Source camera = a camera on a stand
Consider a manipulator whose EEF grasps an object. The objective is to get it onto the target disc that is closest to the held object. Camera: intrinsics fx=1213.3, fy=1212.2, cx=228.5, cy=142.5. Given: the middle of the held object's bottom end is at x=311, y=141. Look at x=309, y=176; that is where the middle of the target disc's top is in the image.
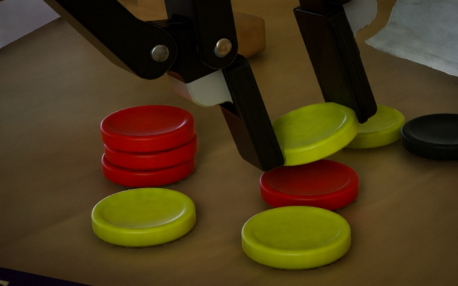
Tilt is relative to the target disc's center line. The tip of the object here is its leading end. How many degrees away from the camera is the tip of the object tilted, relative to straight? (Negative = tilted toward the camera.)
3°
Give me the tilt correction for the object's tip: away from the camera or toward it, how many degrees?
Toward the camera, 3°
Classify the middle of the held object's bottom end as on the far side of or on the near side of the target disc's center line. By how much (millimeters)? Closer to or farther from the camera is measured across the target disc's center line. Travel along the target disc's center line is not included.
0 mm
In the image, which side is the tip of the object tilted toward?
Right
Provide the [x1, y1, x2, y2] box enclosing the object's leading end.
[263, 116, 360, 167]
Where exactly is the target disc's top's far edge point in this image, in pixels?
x=308, y=157
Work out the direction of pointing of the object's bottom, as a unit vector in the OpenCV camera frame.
[0.32, 0.86, 0.39]
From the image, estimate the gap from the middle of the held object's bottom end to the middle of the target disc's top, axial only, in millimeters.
12 mm
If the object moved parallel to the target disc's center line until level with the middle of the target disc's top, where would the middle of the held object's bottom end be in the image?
x=312, y=176
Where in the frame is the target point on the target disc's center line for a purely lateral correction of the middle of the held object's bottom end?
x=308, y=141
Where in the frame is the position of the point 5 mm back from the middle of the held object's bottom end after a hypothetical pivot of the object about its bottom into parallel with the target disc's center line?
x=310, y=126
